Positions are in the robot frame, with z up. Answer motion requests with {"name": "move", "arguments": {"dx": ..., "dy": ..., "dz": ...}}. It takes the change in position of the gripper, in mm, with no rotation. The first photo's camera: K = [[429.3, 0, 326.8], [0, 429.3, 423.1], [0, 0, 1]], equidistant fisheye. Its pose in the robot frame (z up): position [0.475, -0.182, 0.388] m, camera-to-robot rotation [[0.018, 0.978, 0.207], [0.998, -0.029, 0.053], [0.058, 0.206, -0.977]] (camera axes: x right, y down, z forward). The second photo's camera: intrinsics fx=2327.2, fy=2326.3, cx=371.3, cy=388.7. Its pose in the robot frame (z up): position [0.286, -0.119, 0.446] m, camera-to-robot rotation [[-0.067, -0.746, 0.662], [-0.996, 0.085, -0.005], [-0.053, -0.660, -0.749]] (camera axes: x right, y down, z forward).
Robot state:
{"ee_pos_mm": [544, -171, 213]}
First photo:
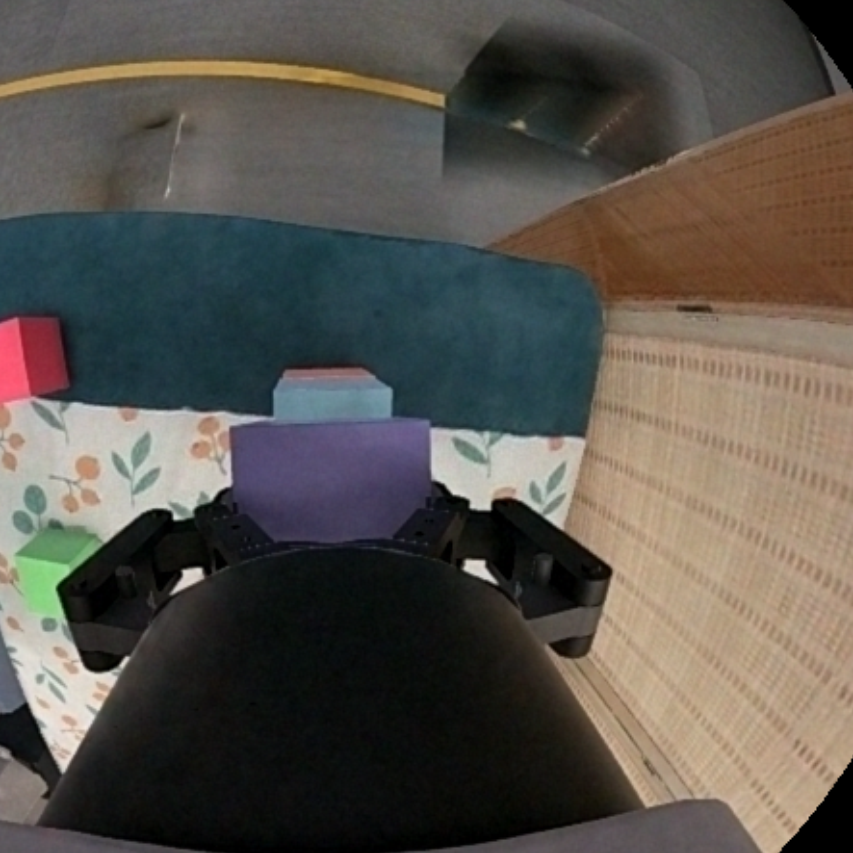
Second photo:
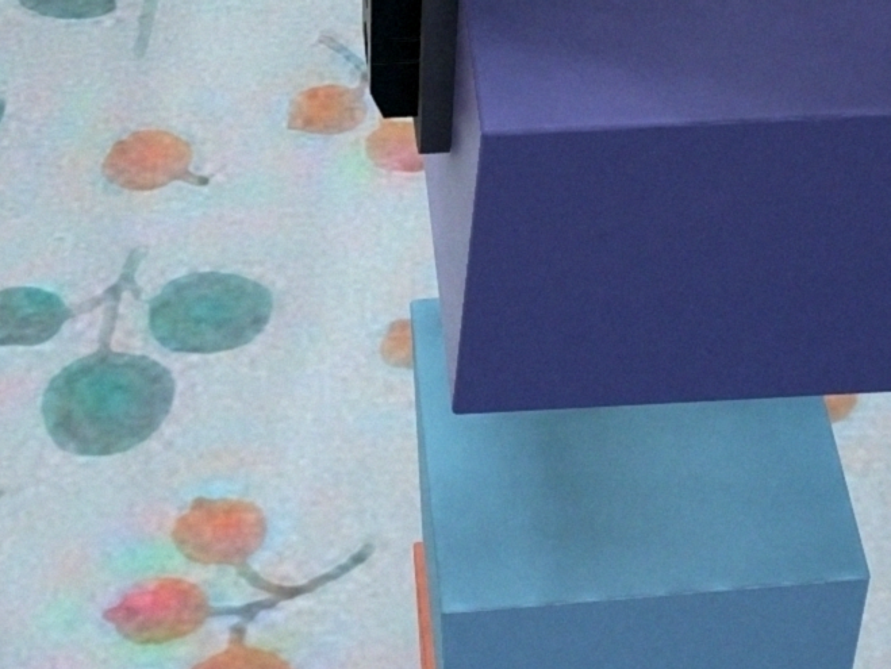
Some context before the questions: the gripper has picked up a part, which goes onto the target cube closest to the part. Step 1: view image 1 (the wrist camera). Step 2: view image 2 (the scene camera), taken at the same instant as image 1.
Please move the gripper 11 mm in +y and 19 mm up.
{"name": "move", "arguments": {"dx": 0, "dy": 11, "dz": 19}}
